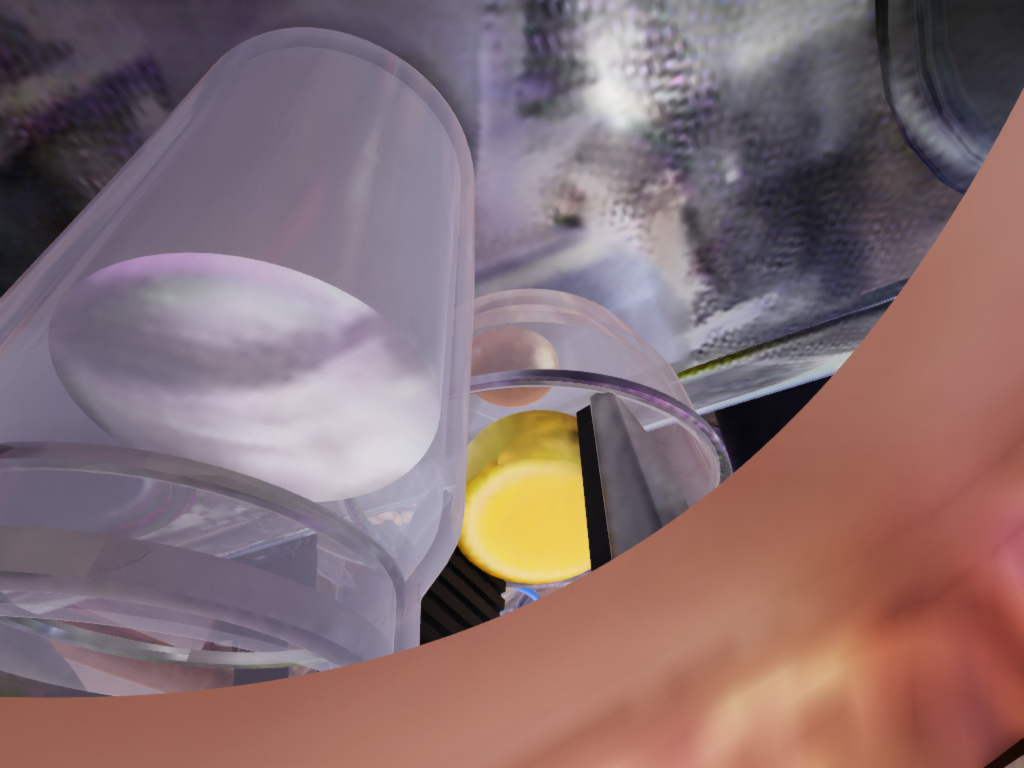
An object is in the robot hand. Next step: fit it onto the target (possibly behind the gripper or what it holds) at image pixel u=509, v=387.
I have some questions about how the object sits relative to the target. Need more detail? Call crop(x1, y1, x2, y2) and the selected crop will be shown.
crop(370, 220, 770, 620)
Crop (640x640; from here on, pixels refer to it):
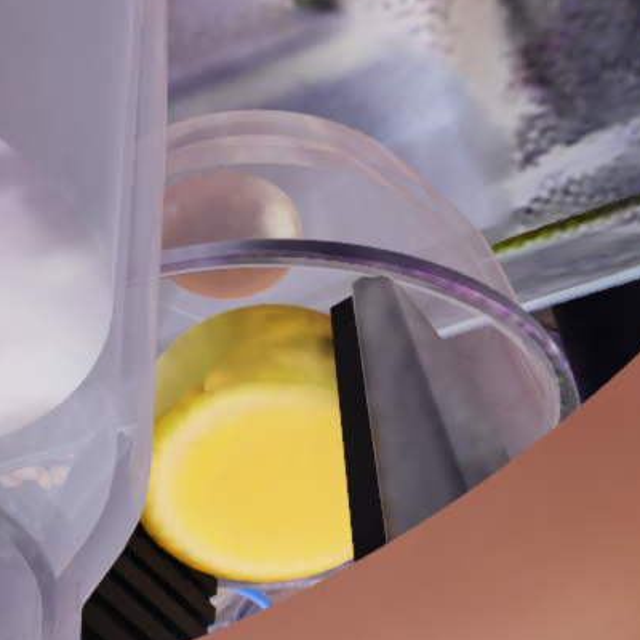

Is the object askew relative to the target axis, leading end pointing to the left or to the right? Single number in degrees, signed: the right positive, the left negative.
-1

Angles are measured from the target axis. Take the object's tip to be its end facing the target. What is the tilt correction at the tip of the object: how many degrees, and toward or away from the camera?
15° toward the camera

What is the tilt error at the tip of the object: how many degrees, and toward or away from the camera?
15° away from the camera

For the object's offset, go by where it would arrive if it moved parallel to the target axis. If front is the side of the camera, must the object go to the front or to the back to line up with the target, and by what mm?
To the back, 9.0 mm.
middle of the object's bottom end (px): x=266, y=407
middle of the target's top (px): x=223, y=267
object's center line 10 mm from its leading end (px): x=269, y=465
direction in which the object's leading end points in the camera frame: [-0.01, -0.53, 0.85]
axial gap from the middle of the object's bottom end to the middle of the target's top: 32.1 mm
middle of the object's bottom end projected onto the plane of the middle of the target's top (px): x=259, y=225
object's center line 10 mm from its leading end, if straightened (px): x=268, y=479
